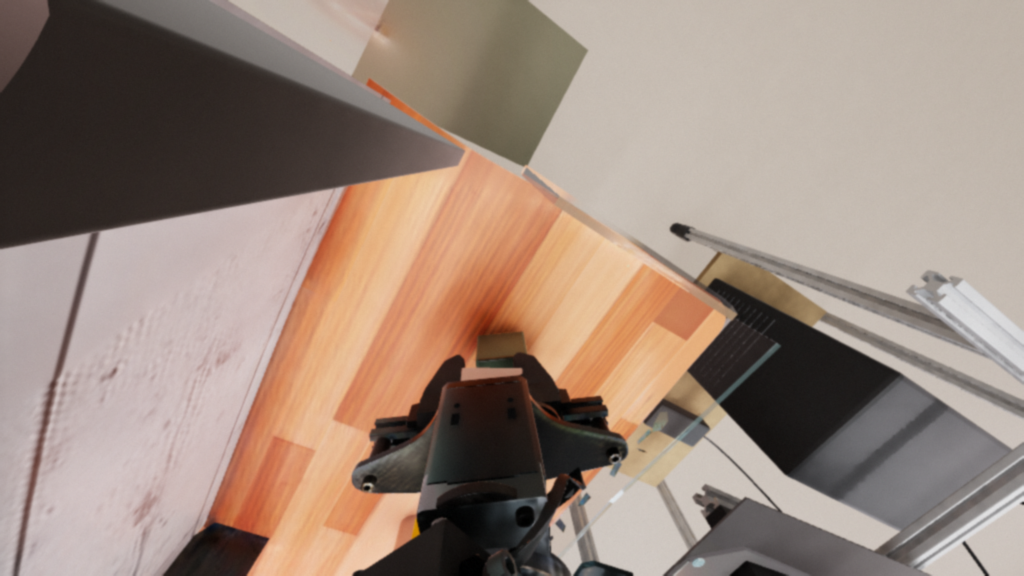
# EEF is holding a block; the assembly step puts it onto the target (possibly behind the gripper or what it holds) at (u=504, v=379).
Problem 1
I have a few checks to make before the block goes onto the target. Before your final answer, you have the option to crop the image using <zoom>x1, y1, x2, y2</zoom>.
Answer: <zoom>400, 290, 540, 430</zoom>
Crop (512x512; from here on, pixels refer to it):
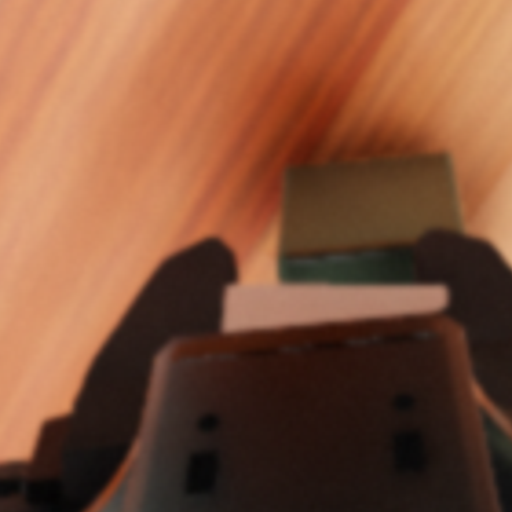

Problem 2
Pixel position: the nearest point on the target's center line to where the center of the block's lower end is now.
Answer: (386, 412)

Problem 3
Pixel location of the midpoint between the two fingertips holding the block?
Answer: (331, 293)

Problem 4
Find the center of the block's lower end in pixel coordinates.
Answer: (332, 370)

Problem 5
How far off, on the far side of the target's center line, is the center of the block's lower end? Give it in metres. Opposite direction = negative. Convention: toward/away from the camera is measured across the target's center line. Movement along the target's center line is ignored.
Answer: -0.008

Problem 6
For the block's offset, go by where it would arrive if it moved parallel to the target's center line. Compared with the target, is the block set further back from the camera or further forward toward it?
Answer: Further forward

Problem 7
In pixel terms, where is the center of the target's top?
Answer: (380, 328)

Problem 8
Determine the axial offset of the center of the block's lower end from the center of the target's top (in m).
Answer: 0.020

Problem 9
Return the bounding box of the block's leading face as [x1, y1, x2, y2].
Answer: [224, 279, 446, 454]

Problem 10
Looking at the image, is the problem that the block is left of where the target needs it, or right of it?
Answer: It's left of it.

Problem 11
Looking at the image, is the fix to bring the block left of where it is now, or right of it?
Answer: The fix is to bring it right.

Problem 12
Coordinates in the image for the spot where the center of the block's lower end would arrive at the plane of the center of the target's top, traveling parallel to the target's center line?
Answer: (332, 287)

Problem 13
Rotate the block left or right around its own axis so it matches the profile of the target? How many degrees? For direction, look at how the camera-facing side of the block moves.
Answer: 7.5° left

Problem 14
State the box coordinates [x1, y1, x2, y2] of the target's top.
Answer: [274, 238, 480, 412]
